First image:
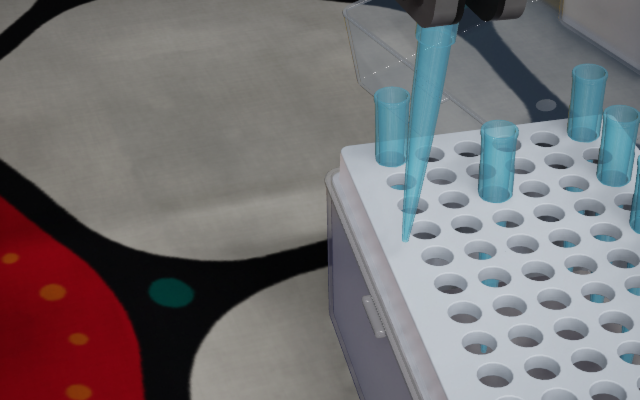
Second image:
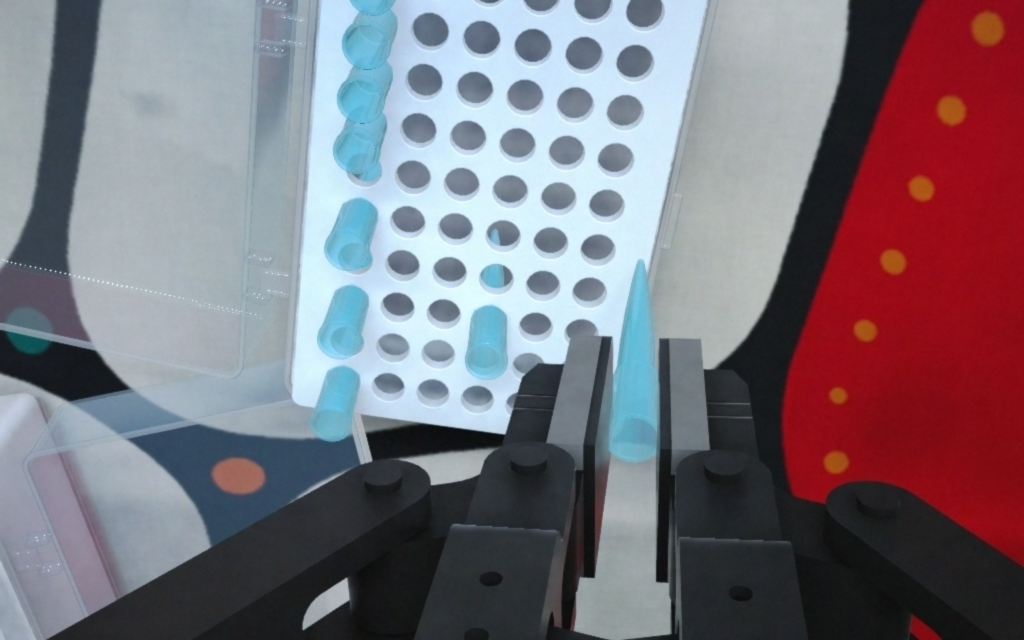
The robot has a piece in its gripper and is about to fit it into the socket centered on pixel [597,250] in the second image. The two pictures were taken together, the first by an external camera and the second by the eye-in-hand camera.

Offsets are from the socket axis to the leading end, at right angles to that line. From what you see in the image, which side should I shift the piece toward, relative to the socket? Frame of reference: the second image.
The left
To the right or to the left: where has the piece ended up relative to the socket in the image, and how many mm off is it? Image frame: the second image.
To the right, 8.9 mm
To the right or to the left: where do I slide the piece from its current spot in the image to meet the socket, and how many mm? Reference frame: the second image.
To the left, 8.9 mm
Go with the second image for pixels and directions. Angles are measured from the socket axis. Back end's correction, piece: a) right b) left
a
